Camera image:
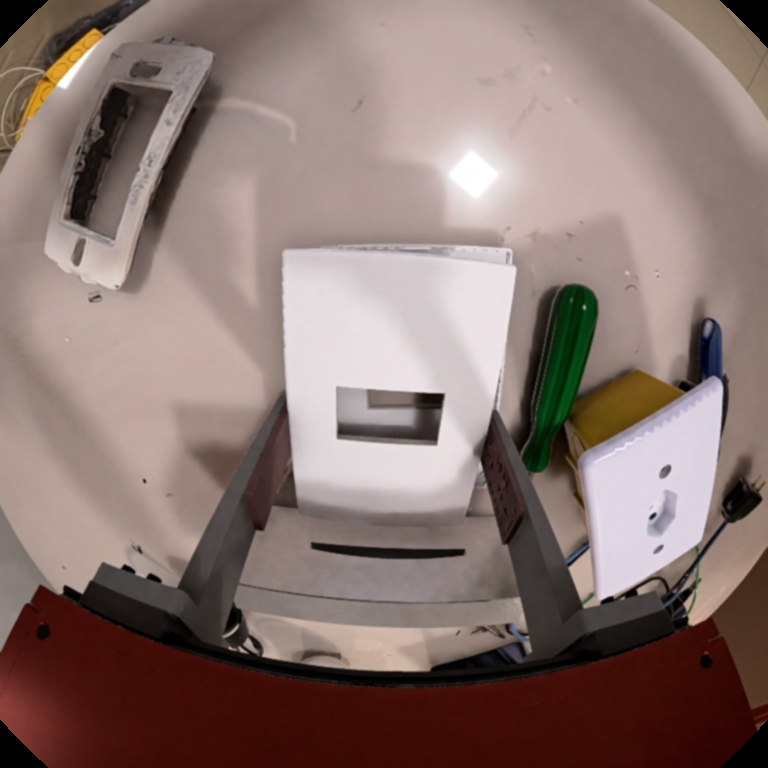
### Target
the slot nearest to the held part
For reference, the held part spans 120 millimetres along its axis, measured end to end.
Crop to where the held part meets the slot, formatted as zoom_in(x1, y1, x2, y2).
zoom_in(200, 220, 650, 670)
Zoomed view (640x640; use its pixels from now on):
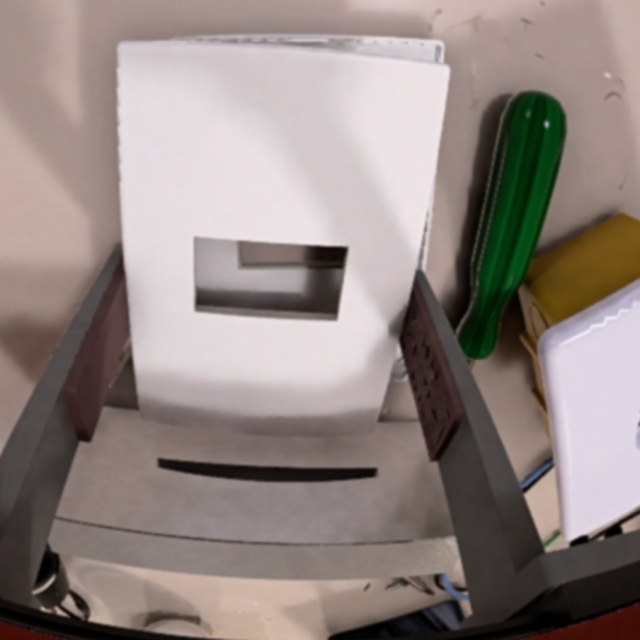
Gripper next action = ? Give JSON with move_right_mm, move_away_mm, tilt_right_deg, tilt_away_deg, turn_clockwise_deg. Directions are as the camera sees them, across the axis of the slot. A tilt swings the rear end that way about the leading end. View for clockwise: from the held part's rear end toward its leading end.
{"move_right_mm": 4.6, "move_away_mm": -2.1, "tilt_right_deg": -1, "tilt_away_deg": 3, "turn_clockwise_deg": 0}
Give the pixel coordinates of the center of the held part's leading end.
(257, 429)
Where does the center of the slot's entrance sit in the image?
(267, 474)
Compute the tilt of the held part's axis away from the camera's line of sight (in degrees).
43°
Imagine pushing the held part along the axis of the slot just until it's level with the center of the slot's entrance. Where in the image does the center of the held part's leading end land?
(255, 469)
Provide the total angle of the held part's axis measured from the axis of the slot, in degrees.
3°
